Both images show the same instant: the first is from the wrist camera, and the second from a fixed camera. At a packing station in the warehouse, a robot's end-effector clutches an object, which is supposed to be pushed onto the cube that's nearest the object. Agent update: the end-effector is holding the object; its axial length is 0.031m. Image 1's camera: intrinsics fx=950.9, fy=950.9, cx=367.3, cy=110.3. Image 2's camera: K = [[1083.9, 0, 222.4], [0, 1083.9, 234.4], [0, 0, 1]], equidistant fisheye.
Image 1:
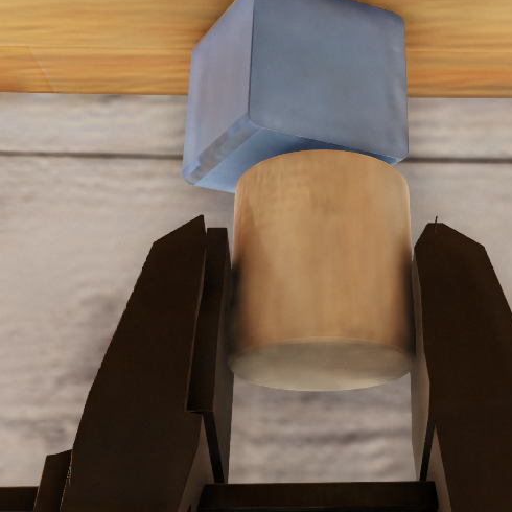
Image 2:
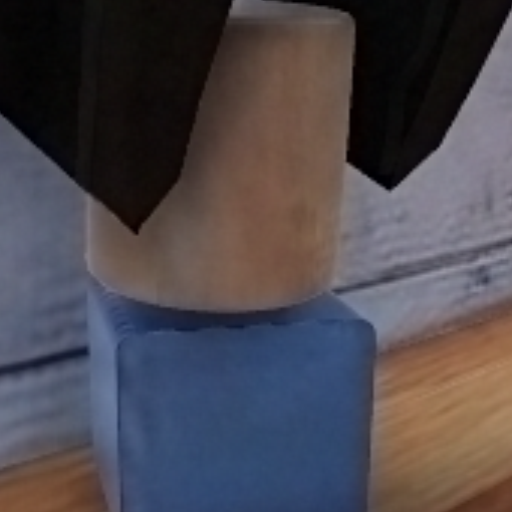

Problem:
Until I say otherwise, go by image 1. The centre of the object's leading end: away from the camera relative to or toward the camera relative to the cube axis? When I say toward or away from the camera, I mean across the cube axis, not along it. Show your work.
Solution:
Image 1: leading end at (322, 187), cube at (292, 172)
Image 2: leading end at (211, 272), cube at (220, 292)
Let g be the gap along the axis, d the offset away from image 1's camera, and s the offset to the right in image 1
s ≈ 5.2 mm
In image 1 it looks 2.3 mm out along the axis: 0.93 g + 0.37 d - 0.01 s = 2.3
In image 2 it looks -1.1 mm across the axis (right is positive): -0.64 d - 0.77 s = -1.1
Solving: g = 4.3 mm, d = -4.5 mm
Final answer: toward
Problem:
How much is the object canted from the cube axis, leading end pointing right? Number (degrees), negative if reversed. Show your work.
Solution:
Leading end at (322, 187)
30 mm back along its center line: (322, 365)
If it were straight, that would be at (319, 369)
The difference has a component of 2.5 px right
At about 6.55 px/mm, that's 2.5 / 6.55 = 0.4 mm
Its tail end leans asin(0.4 / 30) = 1° that way, so its leading end points left
Final answer: -1
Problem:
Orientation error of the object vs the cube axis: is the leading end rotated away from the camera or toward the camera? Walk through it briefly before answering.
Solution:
Leading end at (322, 187)
30 mm back along its center line: (322, 365)
If it were straight, that would be at (319, 369)
The difference has a component of 3.1 px toward the camera
At about 1.25 px/mm, that's 3.1 / 1.25 = 2.5 mm
Its tail end leans asin(2.5 / 30) = 5° that way, so its leading end points away from the camera
Final answer: away
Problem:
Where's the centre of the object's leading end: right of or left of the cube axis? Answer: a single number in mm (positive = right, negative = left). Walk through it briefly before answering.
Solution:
Leading end at (322, 187), cube at (292, 172)
Gap along the axis ≈ 4.3 mm
Pushed straight on, it lands at (322, 163)
Its miss has a component of 30.2 px right
Scale that way ≈ 5.84 px/mm
Offset = 30.2 / 5.84 = 5.2 mm
Final answer: 5.2
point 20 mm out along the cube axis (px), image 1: (288, 285)
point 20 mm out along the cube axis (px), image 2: (221, 129)
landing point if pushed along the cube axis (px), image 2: (211, 307)
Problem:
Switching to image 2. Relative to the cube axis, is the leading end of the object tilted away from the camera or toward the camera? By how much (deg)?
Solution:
away, 4°
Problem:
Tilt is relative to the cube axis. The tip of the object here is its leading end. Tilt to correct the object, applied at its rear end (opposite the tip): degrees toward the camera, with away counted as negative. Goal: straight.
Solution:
-4°
